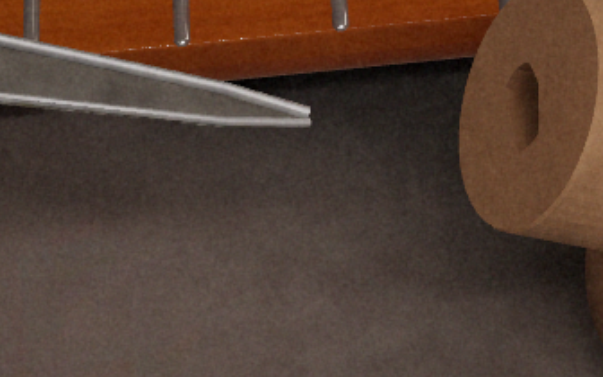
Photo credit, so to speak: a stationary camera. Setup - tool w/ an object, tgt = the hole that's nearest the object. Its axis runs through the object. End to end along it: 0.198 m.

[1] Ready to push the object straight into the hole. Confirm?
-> No. Swing the object's back end 2° toward the top of the picture and 2° toward the viewer, pivoting on its leading end. Move the object 8 mm toward the top of the picture and 4 mm away from the viewer. Then guide it straight in.
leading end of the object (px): (309, 117)
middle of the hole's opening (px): (525, 103)
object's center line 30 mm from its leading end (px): (73, 77)
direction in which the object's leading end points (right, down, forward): [0.87, 0.16, 0.46]
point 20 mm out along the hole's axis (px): (393, 73)
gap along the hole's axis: 32 mm
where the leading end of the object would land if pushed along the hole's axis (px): (528, 163)
